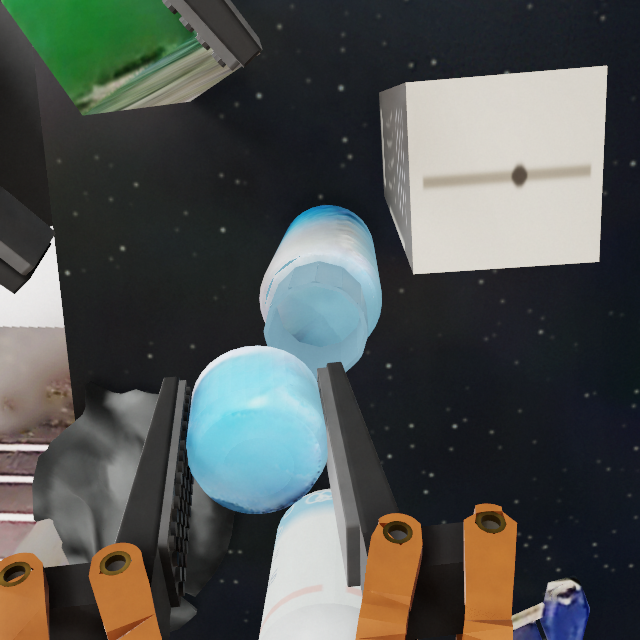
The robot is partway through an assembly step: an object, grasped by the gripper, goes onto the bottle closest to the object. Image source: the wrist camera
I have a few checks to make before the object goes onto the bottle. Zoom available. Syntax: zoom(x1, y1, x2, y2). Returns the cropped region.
zoom(140, 140, 490, 490)
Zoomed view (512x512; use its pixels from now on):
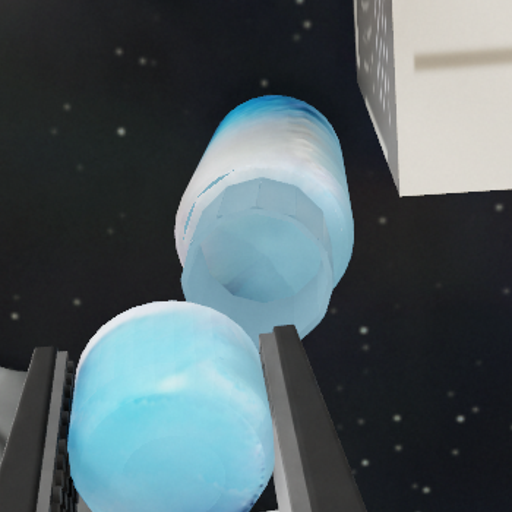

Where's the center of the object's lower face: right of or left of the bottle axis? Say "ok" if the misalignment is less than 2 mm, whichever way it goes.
left

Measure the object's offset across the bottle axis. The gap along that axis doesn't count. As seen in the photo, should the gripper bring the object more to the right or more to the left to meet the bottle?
It should bring it more to the right.

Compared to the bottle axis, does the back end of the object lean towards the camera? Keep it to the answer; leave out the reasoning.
no

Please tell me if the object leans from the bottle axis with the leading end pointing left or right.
left

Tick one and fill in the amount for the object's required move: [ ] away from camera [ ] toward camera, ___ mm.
Toward camera, 20.9 mm

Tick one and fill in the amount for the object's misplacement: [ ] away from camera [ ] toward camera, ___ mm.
Away from camera, 20.9 mm
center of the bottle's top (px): [256, 281]
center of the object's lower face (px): [170, 385]
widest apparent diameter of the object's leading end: 189 px
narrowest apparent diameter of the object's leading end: 163 px
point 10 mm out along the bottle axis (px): [254, 297]
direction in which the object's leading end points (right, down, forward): [-0.10, -0.40, 0.91]
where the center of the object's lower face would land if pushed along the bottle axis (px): [180, 355]
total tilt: 10°
